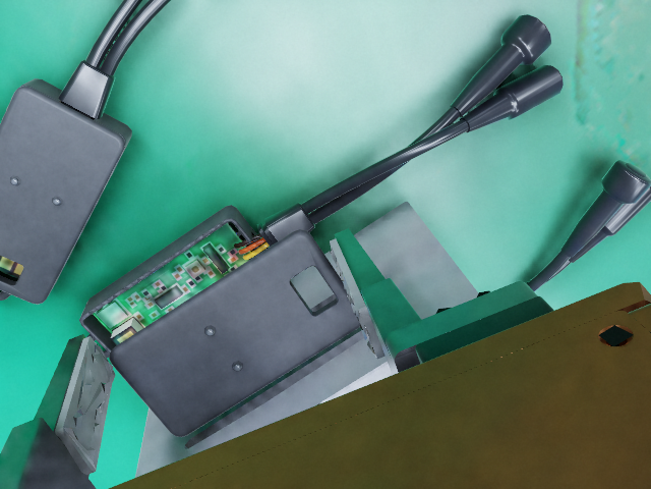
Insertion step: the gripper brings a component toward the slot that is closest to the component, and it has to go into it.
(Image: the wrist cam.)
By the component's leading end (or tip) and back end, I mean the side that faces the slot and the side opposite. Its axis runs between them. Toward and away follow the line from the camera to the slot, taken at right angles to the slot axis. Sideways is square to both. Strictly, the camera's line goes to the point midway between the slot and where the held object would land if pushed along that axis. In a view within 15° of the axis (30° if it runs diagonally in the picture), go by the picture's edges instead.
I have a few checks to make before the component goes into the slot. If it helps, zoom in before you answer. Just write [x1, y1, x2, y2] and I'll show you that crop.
[70, 89, 470, 489]
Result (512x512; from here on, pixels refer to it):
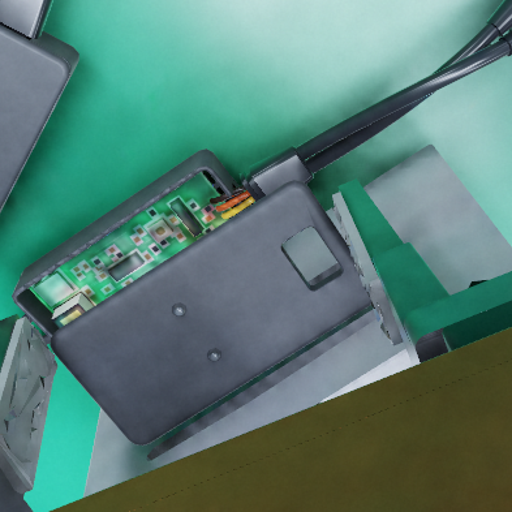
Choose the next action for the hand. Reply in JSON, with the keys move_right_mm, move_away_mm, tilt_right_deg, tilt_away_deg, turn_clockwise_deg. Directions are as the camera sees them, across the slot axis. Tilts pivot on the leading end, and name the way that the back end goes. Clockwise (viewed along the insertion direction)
{"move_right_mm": 0.0, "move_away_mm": -0.5, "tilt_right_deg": -3, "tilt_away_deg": -5, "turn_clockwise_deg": 0}
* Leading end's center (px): [258, 375]
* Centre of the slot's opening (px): [266, 383]
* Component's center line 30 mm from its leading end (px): [183, 276]
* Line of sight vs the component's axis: 65 degrees
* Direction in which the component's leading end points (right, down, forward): [0.53, 0.79, 0.30]
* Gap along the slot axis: 2.7 mm
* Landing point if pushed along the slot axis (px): [265, 383]
